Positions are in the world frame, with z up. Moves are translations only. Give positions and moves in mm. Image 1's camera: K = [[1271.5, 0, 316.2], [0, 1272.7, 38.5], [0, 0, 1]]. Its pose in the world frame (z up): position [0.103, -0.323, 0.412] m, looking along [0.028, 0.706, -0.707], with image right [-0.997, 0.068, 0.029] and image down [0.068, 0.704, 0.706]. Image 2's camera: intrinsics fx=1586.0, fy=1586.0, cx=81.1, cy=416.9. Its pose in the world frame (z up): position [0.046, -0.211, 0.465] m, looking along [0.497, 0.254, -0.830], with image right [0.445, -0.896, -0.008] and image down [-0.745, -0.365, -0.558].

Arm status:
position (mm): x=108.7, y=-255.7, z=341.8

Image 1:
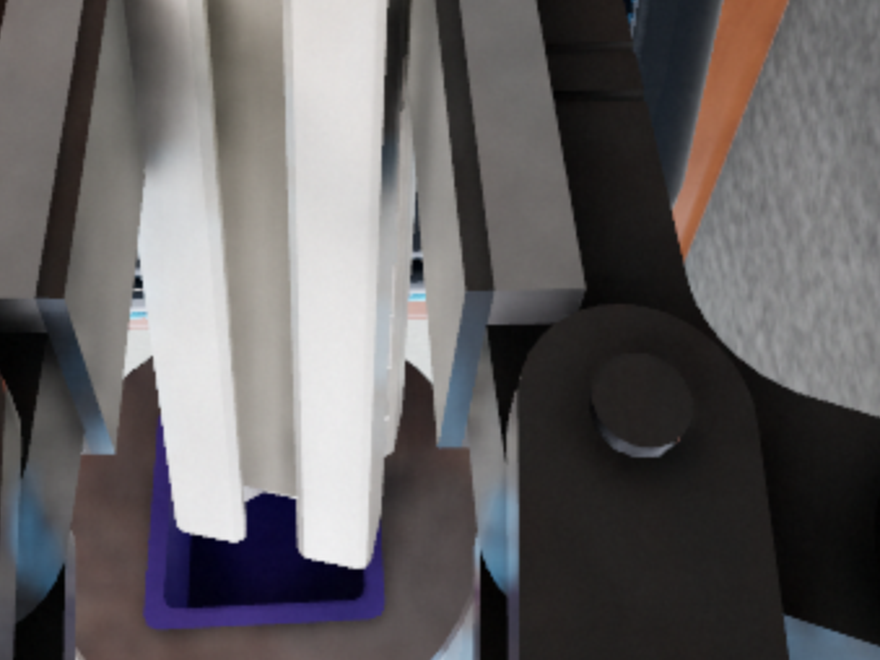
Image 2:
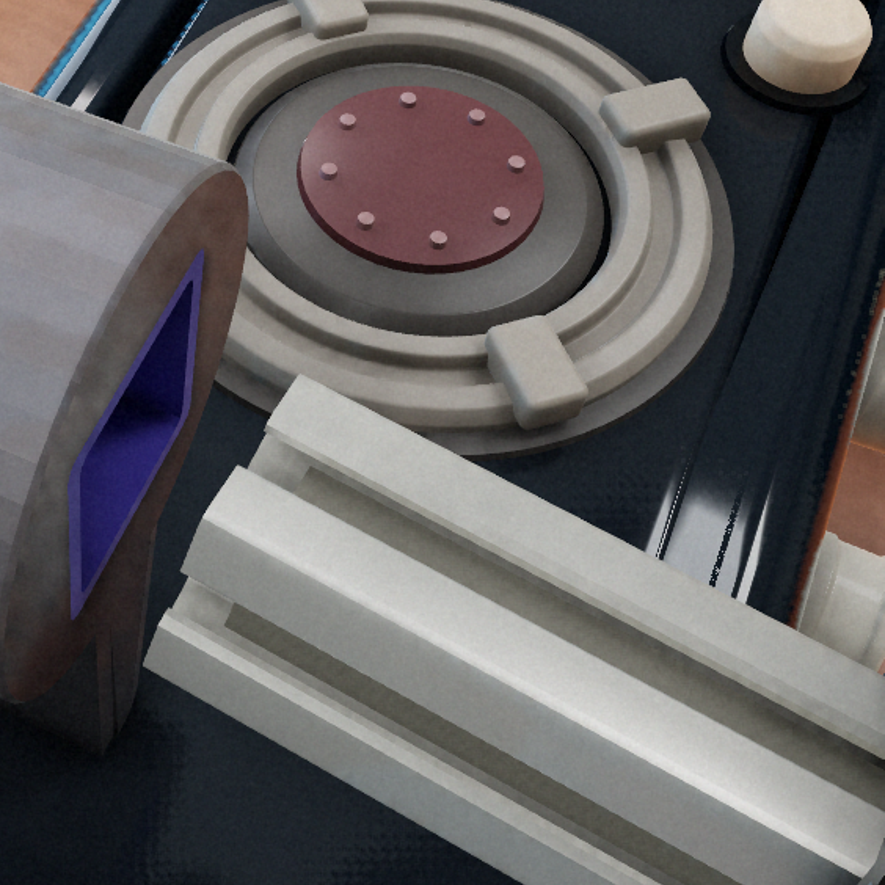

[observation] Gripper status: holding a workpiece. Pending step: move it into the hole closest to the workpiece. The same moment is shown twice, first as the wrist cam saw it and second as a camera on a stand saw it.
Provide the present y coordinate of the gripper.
-255.7
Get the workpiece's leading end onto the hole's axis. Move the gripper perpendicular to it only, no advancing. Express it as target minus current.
x=4.2, y=0.0, z=0.2
